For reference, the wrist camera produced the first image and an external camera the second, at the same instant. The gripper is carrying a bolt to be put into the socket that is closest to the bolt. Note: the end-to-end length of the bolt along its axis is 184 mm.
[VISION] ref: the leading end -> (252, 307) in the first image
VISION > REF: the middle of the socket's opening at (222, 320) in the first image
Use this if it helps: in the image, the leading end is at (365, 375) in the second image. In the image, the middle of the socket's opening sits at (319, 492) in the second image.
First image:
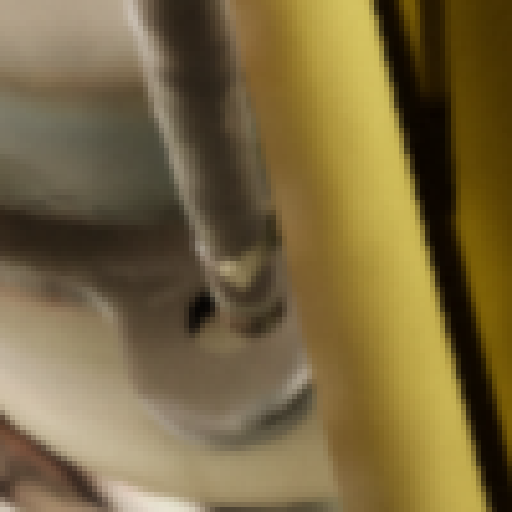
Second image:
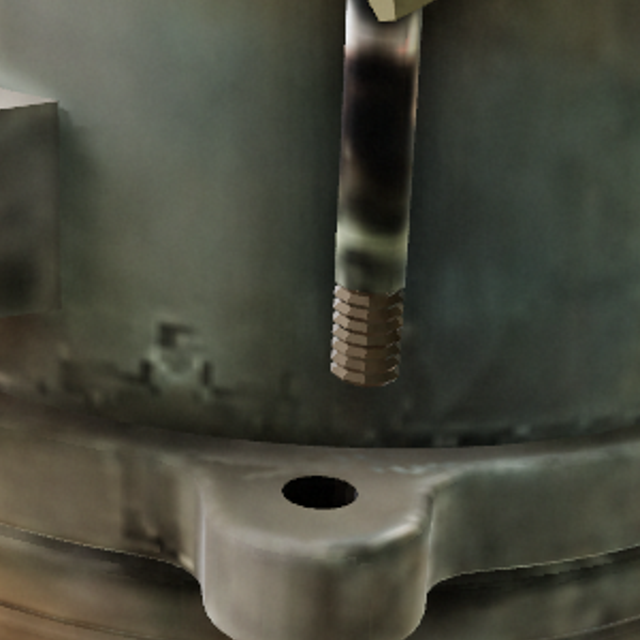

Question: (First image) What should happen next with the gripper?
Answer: Move the bolt 3.1 mm to the left and 1.0 mm toward the top of the picture. Then guide it straight in.

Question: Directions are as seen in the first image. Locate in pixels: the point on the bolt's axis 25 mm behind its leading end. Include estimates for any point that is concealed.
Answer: (233, 236)

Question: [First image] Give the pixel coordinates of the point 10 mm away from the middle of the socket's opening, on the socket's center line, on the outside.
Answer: (214, 297)

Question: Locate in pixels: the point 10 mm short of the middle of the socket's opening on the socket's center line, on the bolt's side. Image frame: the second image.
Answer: (325, 376)

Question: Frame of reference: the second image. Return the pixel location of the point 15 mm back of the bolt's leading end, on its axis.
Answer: (375, 183)

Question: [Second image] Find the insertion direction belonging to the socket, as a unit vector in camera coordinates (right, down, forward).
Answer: [-0.14, 0.85, 0.51]

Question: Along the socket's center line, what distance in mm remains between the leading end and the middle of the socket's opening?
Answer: 10.8 mm

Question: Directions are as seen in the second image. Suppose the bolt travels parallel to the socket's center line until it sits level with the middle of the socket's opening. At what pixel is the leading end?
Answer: (358, 502)

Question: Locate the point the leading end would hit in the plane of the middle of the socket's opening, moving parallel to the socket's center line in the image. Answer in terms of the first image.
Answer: (258, 331)
